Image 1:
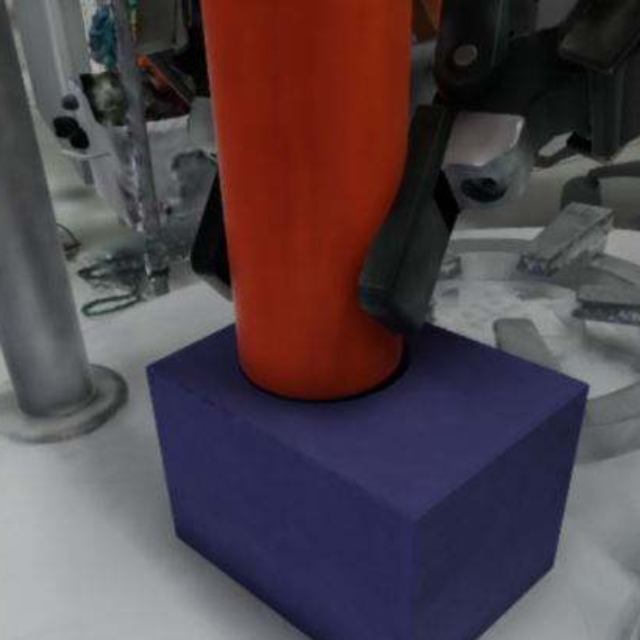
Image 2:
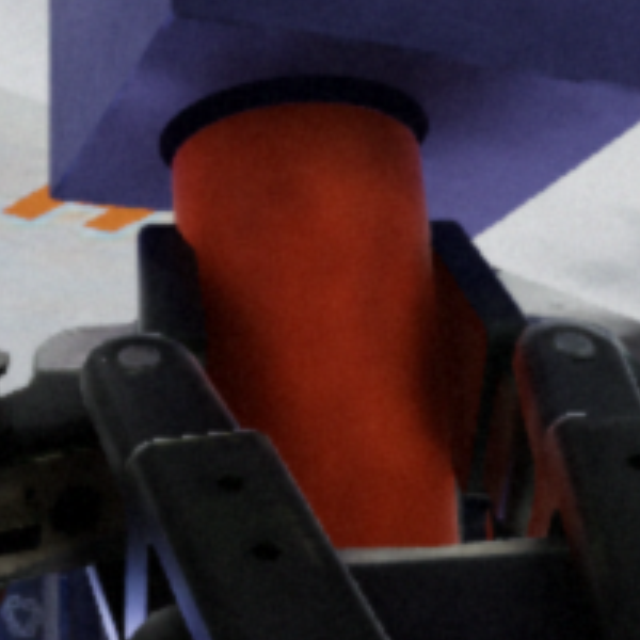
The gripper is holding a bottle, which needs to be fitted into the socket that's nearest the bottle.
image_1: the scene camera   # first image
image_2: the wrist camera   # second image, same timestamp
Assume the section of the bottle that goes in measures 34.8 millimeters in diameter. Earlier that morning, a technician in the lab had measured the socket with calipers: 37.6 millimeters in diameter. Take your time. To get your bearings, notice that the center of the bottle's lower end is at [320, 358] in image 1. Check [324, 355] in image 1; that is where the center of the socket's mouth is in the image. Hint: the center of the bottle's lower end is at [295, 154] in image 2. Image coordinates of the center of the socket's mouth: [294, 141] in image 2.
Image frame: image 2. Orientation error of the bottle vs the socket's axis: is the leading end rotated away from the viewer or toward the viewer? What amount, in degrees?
Toward, 0.3°

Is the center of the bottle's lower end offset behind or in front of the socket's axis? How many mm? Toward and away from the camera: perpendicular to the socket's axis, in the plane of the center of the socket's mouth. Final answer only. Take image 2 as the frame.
Behind, 3 mm

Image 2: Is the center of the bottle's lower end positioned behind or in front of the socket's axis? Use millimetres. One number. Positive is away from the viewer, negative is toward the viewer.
3
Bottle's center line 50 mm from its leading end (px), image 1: [310, 117]
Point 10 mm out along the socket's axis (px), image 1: [322, 314]
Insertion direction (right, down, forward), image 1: [0.08, 0.80, 0.60]
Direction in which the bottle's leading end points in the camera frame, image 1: [0.08, 0.79, 0.60]
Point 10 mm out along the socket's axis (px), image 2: [300, 208]
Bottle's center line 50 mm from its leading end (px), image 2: [320, 514]
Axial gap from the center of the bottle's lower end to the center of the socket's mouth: 1 mm
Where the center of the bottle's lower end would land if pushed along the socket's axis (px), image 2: [294, 149]
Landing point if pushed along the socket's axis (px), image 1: [320, 361]

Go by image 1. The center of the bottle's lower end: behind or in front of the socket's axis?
In front

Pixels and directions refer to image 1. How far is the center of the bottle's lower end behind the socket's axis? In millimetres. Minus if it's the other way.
-3
